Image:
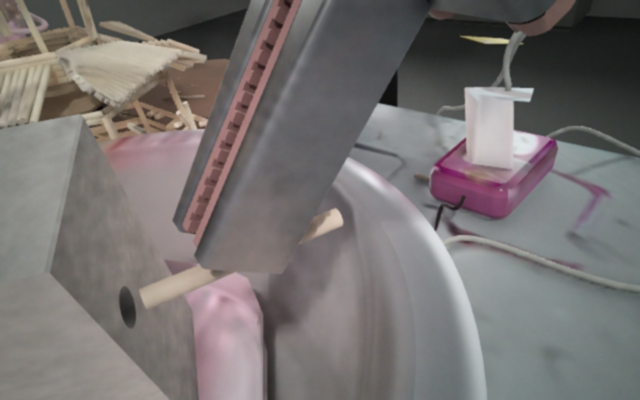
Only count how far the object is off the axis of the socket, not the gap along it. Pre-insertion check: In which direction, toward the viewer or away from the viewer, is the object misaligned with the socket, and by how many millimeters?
Toward the viewer, 12.5 mm
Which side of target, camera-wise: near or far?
Near.
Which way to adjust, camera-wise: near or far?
Far.
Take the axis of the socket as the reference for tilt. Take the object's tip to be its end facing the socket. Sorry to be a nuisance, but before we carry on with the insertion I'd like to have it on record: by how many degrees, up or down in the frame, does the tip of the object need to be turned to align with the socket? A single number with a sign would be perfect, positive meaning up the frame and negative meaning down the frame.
+9°
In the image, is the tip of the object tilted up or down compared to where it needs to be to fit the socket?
down
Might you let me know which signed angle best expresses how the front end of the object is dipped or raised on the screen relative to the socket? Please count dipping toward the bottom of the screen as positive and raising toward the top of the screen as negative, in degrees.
+9°
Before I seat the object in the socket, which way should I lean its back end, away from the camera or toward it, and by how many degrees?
Toward the camera, by 11 degrees.
